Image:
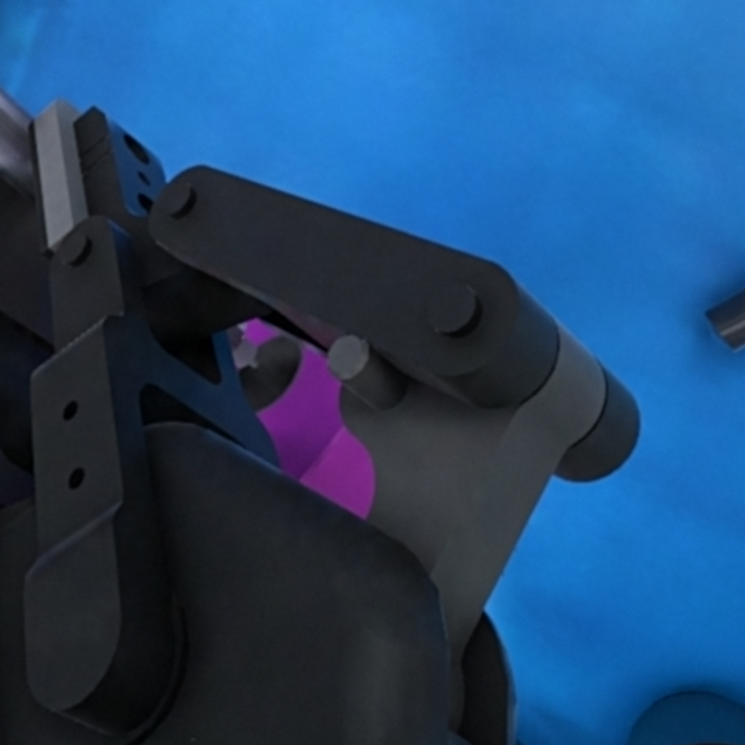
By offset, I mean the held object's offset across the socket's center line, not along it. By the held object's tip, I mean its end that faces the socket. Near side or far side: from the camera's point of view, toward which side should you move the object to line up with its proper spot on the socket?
Near side
